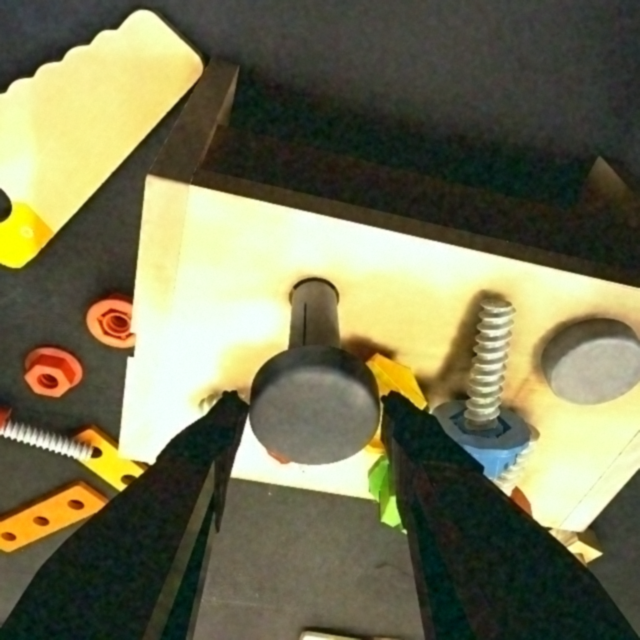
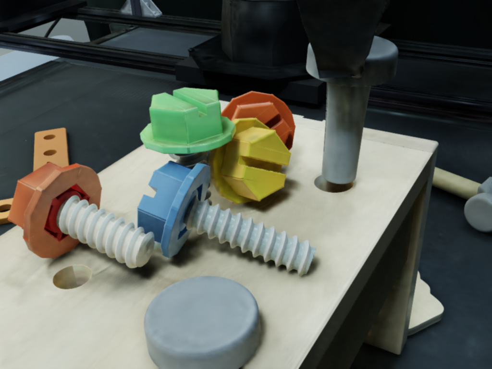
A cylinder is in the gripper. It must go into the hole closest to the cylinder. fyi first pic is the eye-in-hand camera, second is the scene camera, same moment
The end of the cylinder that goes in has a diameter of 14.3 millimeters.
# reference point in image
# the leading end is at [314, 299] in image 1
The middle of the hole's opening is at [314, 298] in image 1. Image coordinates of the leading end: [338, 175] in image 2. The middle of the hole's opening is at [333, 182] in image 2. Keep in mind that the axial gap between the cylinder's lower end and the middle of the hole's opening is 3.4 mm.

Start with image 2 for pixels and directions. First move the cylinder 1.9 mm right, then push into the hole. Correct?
No. That move goes the wrong way. Swing the cylinder's back end 2.9° left, pivoting on its leading end. Move the cylinder 1.9 mm left. Then push it straight in.
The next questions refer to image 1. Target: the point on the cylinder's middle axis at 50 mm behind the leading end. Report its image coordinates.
[314, 408]
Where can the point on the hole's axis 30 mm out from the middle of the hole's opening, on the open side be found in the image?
[314, 359]
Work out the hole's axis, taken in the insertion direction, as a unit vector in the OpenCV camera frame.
[-0.01, -0.61, 0.79]
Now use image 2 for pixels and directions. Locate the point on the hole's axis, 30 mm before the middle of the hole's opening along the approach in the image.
[336, 115]
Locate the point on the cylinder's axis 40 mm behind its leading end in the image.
[348, 83]
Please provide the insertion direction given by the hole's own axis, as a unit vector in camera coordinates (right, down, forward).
[0.04, 0.86, 0.51]
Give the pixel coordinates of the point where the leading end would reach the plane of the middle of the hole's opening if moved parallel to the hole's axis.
[338, 182]
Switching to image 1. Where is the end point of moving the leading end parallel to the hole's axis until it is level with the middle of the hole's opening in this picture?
[314, 293]
